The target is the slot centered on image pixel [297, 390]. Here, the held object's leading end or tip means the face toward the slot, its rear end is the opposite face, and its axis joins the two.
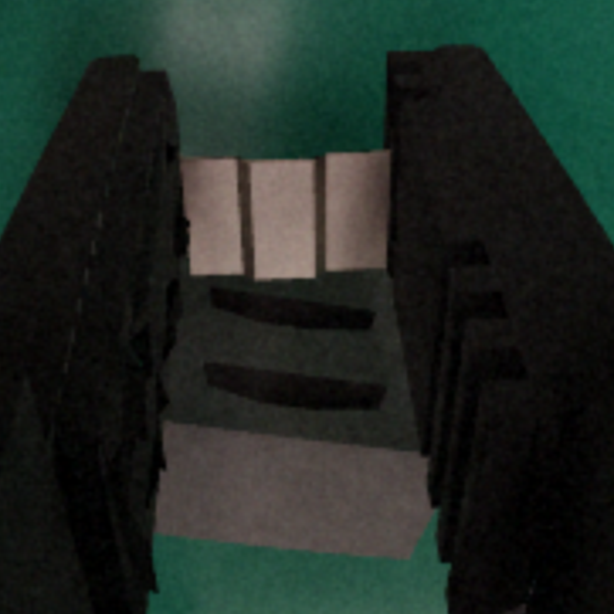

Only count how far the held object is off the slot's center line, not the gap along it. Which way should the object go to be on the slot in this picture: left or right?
right
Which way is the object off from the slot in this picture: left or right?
left
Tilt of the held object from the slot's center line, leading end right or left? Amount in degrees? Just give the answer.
right, 14°
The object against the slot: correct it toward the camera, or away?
away
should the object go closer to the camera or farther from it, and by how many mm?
farther from the camera, 7.0 mm
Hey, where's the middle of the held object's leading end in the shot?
(294, 267)
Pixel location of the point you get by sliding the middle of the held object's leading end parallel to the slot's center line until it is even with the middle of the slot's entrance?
(249, 431)
